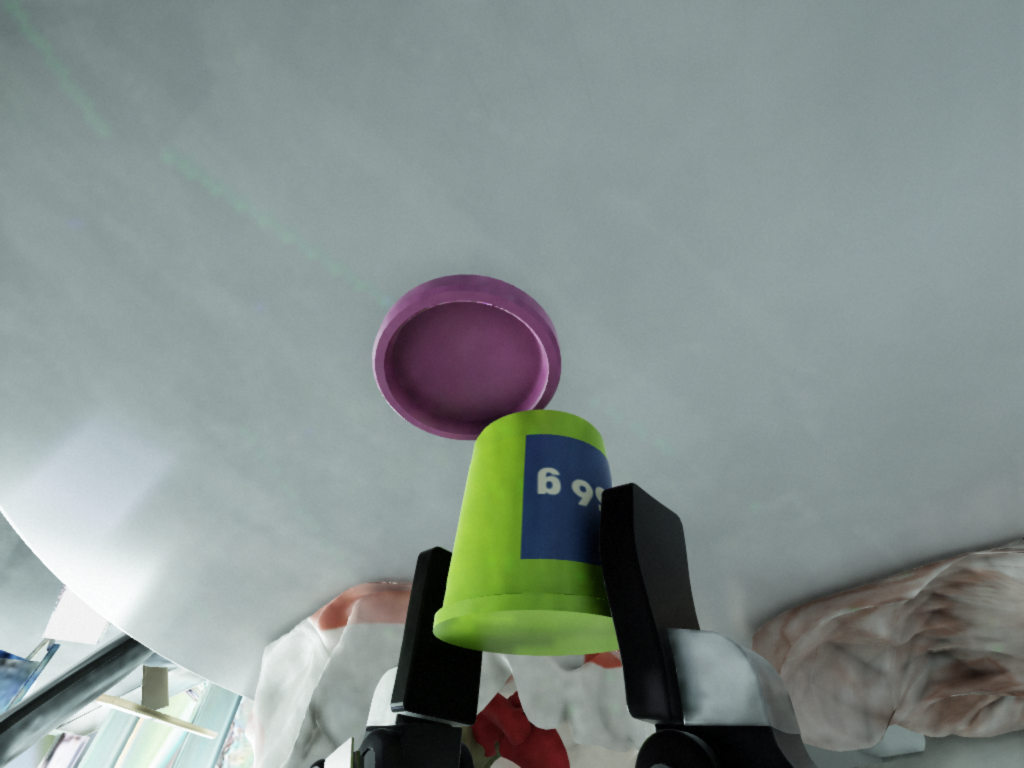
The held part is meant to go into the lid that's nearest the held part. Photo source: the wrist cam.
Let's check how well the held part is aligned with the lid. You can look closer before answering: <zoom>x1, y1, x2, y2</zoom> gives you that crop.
<zoom>290, 120, 820, 650</zoom>
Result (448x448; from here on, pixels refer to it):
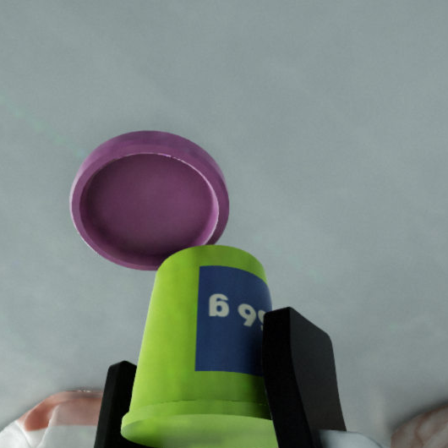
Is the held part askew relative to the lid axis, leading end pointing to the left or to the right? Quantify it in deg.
1 degree right
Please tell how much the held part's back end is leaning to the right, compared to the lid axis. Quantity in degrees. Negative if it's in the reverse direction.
-1
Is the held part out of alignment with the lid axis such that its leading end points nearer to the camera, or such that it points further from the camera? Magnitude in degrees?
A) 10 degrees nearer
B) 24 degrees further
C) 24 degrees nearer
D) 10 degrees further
A
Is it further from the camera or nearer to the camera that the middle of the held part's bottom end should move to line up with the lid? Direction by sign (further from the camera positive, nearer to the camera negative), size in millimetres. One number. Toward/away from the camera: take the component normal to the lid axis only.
-20.9
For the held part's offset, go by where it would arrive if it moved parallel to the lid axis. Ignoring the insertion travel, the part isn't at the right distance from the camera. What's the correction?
Bring it closer to the camera.
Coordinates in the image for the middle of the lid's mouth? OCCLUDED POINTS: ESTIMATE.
[148, 216]
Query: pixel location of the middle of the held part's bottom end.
[209, 277]
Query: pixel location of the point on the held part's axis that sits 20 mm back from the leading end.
[210, 335]
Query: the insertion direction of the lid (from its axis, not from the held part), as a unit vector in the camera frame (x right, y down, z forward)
[0.02, -0.65, 0.76]
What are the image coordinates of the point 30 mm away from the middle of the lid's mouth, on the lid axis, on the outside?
[136, 294]
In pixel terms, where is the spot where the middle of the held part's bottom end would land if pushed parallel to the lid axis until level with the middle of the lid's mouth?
[209, 266]
